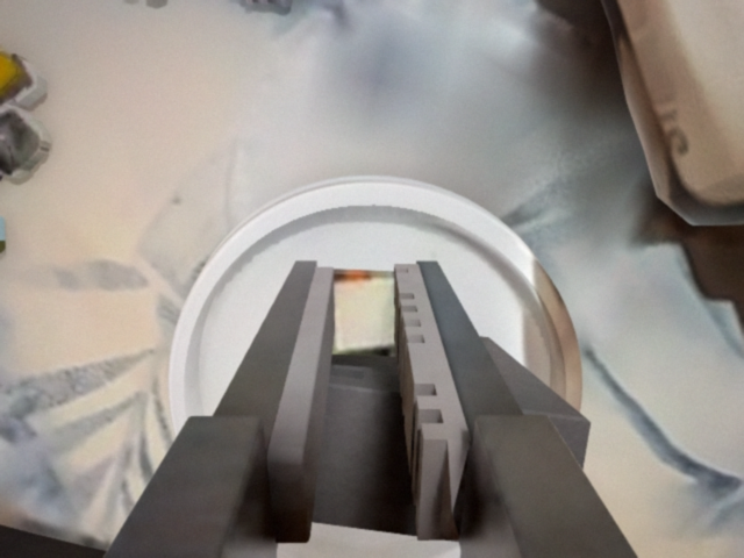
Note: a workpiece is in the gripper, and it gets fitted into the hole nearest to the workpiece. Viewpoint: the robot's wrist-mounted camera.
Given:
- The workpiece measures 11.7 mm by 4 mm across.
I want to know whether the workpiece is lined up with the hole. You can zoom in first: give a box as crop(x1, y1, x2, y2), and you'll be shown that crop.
crop(220, 190, 480, 450)
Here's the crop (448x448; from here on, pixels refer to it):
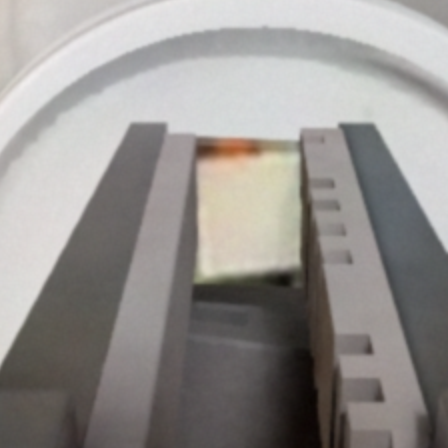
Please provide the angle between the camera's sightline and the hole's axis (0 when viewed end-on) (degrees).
74 degrees
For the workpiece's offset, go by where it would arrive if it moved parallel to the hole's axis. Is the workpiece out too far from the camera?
Yes
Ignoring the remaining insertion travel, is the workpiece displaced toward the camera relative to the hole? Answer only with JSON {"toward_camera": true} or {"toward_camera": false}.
{"toward_camera": false}
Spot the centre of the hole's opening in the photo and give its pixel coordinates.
(185, 311)
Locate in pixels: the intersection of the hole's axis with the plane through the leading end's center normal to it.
(189, 276)
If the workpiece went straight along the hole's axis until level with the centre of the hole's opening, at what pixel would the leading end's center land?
(244, 312)
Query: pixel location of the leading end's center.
(249, 277)
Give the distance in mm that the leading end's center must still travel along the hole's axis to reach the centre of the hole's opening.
3.6 mm
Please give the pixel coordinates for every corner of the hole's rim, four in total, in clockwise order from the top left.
(127, 297), (247, 313), (246, 326), (118, 309)
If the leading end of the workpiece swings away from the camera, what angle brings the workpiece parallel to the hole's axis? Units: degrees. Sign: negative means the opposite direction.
-9
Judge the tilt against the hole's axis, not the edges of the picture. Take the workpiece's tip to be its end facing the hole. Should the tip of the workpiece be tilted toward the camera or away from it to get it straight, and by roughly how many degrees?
Toward the camera, 9°
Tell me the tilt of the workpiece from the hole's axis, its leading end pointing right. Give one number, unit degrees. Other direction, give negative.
5
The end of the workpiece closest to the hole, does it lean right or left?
It leans right.
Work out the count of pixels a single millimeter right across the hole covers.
10.1
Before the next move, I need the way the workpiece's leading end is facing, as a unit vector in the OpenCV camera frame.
[-0.05, 0.97, 0.23]
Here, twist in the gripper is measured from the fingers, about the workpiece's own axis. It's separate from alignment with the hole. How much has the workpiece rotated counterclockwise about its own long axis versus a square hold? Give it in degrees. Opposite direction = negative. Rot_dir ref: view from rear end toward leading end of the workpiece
0
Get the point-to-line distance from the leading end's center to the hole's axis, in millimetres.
6.5 mm
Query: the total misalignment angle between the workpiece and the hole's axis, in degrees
10 degrees
